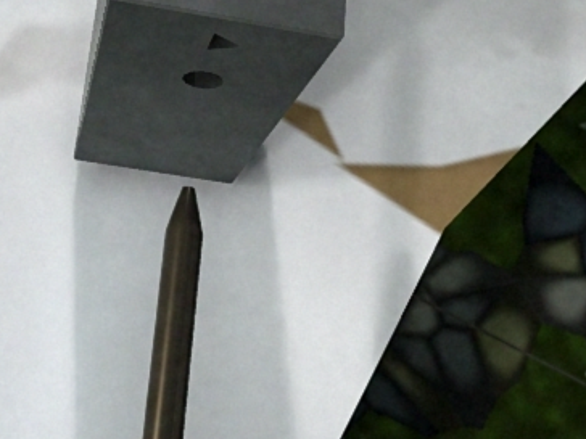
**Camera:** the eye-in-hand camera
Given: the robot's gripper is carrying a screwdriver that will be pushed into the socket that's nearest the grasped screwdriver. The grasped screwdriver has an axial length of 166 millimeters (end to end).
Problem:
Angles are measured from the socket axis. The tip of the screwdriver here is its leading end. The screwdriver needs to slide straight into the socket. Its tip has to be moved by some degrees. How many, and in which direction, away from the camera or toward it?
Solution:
2.8 degrees, away from the camera.
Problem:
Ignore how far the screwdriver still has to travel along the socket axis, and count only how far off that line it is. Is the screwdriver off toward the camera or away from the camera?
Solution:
toward the camera
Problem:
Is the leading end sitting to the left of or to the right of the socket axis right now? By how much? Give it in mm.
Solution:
left, 0.5 mm
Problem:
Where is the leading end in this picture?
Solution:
(188, 187)
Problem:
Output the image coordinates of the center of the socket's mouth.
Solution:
(203, 80)
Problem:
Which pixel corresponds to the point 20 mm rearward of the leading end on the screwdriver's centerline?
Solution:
(174, 321)
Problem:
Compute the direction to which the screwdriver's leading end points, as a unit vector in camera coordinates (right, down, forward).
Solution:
[0.11, -0.95, 0.30]
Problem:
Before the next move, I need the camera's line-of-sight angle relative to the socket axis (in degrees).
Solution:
65.3°
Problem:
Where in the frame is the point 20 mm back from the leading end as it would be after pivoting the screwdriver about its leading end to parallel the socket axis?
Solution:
(174, 320)
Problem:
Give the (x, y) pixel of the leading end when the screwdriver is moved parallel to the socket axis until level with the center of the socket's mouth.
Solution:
(200, 74)
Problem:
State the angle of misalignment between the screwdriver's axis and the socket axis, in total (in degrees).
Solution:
2.8°
